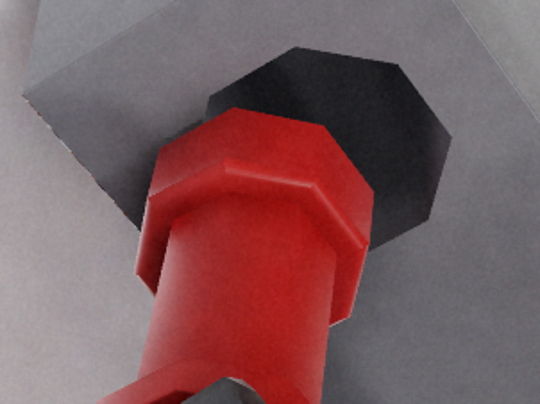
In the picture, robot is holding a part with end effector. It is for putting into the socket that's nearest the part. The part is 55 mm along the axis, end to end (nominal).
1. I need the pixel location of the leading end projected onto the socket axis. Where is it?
(320, 167)
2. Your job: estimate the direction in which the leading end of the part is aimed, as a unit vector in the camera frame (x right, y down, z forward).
[0.11, -0.55, 0.83]
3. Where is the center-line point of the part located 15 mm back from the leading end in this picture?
(243, 299)
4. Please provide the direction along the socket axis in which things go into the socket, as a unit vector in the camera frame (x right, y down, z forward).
[0.03, -0.57, 0.82]
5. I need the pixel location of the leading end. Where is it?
(259, 200)
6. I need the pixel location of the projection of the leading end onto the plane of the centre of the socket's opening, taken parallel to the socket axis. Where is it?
(260, 192)
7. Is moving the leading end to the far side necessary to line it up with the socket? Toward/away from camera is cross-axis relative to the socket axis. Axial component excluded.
no
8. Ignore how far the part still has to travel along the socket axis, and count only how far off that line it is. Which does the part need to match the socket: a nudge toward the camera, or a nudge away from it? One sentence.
It needs a nudge toward the camera.
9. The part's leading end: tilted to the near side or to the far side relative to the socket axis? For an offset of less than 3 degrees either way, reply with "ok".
ok
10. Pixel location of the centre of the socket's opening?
(320, 159)
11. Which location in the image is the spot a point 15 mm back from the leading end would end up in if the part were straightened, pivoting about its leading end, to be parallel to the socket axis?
(257, 302)
